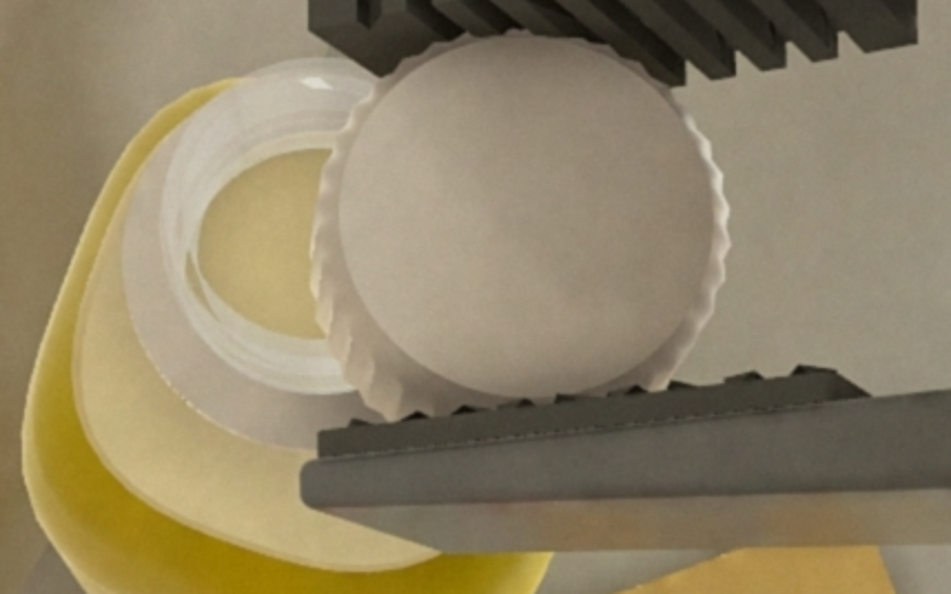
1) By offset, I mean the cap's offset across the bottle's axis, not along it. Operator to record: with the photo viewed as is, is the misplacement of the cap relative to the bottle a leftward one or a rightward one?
Rightward
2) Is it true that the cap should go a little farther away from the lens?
Yes
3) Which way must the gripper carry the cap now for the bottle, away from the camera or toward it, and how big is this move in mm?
Away from the camera, 6 mm.
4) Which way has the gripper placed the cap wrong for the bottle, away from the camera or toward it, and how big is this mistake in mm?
Toward the camera, 6 mm.
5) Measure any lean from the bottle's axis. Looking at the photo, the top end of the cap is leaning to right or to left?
right
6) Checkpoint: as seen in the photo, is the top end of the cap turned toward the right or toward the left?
right
